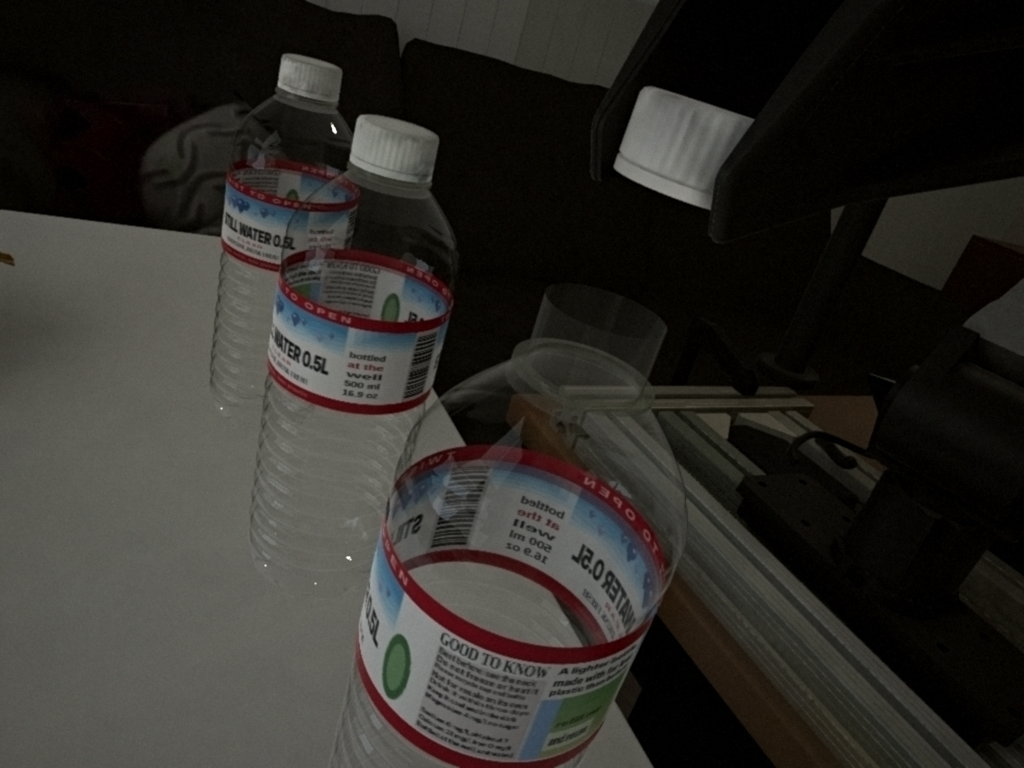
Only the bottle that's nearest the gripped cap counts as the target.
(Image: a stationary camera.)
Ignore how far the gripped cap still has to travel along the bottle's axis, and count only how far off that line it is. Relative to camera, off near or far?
Far

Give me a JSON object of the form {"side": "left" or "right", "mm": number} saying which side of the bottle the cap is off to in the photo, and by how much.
{"side": "right", "mm": 7}

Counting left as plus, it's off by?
-7 mm
